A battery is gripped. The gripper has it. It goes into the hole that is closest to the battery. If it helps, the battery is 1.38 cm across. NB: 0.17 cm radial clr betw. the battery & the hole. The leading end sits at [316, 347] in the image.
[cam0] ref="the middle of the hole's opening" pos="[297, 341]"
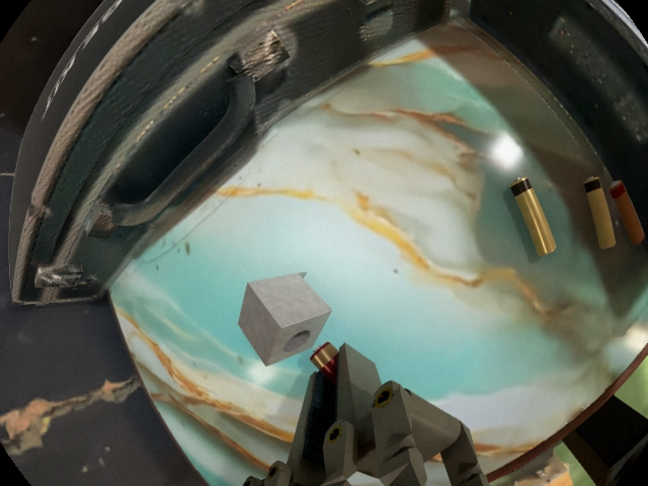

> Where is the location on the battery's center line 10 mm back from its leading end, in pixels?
[330, 361]
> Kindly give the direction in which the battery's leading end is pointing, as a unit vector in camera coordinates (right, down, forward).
[-0.69, -0.63, 0.35]
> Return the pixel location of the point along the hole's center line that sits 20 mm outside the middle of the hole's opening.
[320, 369]
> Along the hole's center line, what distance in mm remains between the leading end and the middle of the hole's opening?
9.8 mm
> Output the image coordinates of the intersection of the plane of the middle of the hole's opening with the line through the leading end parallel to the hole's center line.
[305, 334]
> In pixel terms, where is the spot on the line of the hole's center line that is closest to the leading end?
[308, 355]
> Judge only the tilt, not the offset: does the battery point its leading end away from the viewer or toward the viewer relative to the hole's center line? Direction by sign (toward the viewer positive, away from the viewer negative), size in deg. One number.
12.9
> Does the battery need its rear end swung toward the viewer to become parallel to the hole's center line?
Yes
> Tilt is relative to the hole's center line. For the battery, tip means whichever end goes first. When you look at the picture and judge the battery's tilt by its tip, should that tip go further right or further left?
The tip should go further right.
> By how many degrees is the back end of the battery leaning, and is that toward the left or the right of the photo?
3.4°, toward the right.
